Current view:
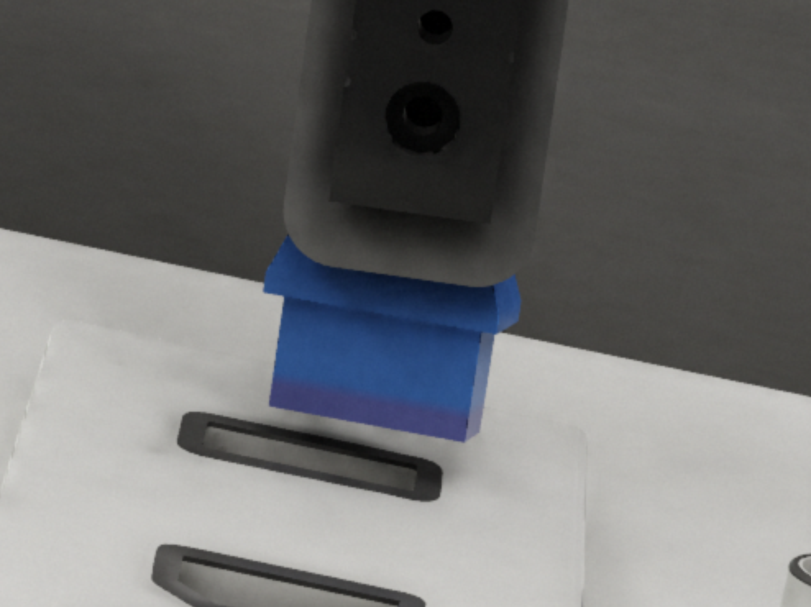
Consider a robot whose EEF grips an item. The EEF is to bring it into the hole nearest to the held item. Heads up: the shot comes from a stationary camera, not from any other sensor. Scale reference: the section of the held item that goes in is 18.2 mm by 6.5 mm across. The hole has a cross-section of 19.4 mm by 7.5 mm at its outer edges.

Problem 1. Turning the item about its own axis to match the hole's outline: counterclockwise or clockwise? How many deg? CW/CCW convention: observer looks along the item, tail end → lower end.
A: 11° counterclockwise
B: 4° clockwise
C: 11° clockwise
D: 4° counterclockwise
A
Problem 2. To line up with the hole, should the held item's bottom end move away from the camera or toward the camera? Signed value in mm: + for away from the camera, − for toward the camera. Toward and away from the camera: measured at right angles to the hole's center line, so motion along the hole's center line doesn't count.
-2.2
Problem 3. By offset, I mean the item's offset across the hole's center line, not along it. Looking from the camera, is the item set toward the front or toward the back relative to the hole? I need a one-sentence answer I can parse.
It is set toward the back.
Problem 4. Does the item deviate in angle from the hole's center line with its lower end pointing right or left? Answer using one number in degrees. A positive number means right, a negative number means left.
4
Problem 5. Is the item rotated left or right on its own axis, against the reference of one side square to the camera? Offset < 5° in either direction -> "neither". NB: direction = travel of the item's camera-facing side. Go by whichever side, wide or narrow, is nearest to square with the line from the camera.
Left
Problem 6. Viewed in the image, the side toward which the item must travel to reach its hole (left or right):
Left
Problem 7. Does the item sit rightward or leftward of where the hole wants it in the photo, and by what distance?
Rightward, 4.9 mm
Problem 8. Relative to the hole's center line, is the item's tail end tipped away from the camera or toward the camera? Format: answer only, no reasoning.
Away
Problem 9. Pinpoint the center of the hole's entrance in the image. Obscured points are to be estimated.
(310, 456)
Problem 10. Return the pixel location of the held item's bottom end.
(374, 419)
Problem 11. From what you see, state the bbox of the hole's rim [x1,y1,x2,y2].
[201, 420, 418, 492]
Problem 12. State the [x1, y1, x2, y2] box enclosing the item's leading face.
[268, 396, 480, 443]
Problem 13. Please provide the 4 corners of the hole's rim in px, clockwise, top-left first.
(207, 420), (418, 464), (415, 492), (201, 447)
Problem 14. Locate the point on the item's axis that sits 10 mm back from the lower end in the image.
(390, 310)
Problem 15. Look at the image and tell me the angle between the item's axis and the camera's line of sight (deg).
80
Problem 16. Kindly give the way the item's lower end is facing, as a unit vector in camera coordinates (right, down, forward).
[-0.13, 0.98, 0.13]
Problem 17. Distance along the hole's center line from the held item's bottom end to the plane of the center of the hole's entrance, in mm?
3.9 mm
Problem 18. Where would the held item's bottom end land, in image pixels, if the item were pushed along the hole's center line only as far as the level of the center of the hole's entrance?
(365, 459)
